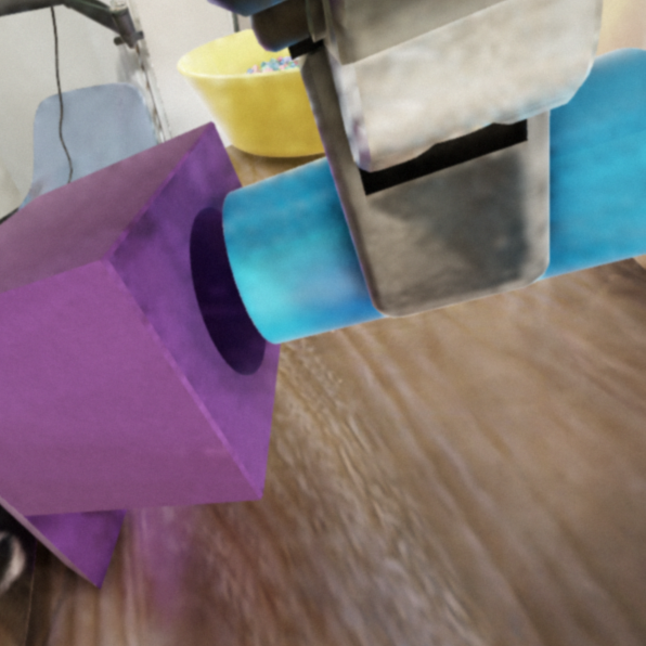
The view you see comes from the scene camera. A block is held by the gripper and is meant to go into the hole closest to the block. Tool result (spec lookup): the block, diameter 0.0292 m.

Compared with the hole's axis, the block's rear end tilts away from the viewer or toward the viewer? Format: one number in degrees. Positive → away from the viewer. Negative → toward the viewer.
4

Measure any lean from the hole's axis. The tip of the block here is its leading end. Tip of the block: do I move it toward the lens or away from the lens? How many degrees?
Away from the lens, 4°

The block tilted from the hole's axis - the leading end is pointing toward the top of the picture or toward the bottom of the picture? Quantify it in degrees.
Down, 1 degree

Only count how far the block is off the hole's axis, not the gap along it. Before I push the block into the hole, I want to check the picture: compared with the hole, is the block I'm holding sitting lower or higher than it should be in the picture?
higher

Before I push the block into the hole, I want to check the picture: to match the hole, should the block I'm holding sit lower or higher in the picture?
lower

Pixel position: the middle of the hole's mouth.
(233, 289)

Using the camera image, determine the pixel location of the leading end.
(254, 267)

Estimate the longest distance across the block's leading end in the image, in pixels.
159 px

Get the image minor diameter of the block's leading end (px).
40 px

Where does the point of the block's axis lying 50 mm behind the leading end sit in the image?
(560, 174)

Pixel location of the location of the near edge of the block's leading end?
(230, 272)

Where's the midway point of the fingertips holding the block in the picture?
(422, 233)

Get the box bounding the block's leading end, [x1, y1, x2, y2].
[220, 192, 280, 344]

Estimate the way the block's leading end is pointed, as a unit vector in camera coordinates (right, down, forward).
[-0.91, 0.28, 0.30]

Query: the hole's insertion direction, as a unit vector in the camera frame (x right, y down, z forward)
[-0.90, 0.25, 0.36]

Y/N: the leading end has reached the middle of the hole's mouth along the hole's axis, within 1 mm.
No

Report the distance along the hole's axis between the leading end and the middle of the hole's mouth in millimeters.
4.5 mm

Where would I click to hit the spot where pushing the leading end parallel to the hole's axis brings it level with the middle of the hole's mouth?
(232, 273)

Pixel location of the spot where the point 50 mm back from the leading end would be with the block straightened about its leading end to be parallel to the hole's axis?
(571, 178)

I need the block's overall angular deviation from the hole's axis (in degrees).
4 degrees
